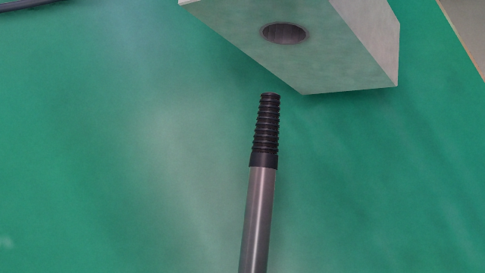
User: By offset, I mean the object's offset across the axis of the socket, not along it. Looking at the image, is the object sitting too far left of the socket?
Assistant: Yes

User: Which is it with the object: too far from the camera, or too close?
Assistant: Too far from the camera, 12.5 mm.

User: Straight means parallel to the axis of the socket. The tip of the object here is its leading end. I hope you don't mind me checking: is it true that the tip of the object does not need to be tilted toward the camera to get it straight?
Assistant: Yes

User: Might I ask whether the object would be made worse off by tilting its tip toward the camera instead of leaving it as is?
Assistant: Yes
